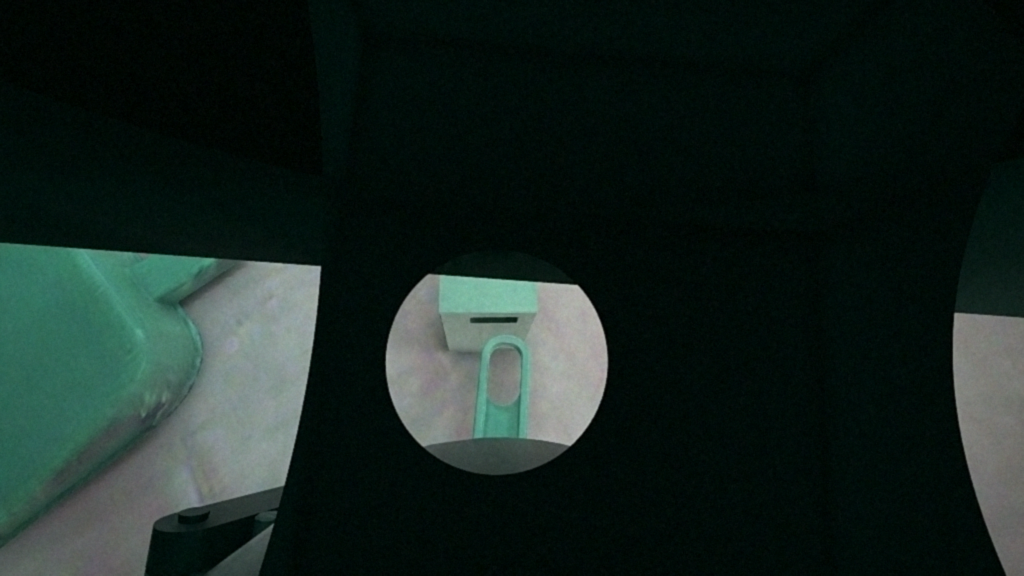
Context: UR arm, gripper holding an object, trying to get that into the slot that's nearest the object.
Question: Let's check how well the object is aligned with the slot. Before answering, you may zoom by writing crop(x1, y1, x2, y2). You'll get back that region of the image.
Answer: crop(400, 270, 590, 460)
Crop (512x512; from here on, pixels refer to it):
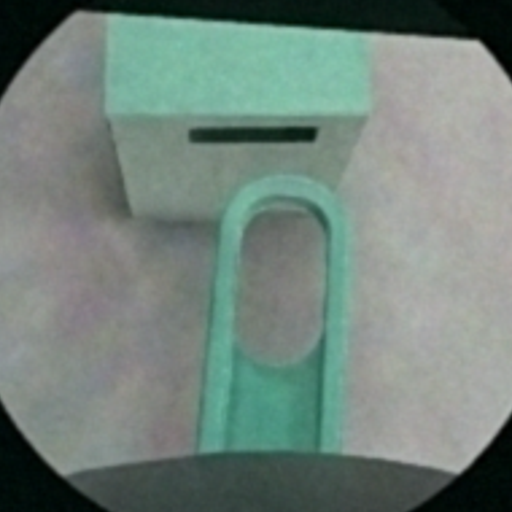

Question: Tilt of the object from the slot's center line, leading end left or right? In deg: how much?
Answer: 6° right

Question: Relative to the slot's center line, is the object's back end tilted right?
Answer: no

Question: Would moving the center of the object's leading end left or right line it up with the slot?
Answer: left

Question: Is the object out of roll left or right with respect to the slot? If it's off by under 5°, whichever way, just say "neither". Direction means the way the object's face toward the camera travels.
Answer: neither

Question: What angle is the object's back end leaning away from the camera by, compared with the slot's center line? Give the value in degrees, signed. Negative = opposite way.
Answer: 0

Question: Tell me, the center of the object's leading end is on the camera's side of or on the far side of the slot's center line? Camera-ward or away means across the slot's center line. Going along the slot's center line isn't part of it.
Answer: camera's side
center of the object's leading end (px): [287, 178]
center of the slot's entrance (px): [253, 135]
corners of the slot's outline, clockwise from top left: [188, 128], [320, 126], [315, 142], [189, 143]
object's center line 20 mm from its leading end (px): [279, 304]
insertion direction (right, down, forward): [-0.04, -0.93, 0.35]

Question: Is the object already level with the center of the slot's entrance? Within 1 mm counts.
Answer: no
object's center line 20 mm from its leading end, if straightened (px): [291, 304]
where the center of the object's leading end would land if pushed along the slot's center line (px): [285, 118]
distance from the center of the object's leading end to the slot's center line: 10 mm
